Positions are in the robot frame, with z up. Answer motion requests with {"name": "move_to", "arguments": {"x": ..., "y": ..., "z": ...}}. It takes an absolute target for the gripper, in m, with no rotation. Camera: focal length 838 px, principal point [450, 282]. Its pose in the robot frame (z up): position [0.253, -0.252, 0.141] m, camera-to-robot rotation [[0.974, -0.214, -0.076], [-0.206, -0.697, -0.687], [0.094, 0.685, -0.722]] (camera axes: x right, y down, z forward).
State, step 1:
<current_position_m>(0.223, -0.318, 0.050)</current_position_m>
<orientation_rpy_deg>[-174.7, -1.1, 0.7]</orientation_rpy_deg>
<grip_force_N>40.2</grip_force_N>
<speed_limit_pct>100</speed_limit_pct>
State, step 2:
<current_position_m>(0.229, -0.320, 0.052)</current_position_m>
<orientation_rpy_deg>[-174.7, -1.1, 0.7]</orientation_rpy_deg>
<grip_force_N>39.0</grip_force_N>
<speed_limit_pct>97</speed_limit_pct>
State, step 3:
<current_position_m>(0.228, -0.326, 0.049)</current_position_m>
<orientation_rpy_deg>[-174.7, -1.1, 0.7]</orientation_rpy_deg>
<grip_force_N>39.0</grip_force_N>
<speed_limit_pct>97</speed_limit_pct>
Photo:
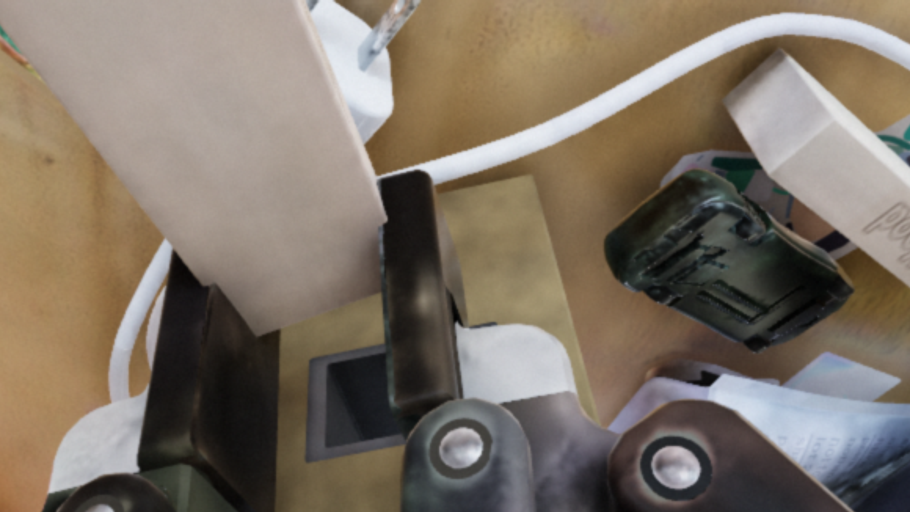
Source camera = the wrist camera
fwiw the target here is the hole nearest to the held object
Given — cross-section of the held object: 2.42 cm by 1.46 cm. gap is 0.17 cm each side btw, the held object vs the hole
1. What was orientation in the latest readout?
[-174.7, -1.1, 0.7]
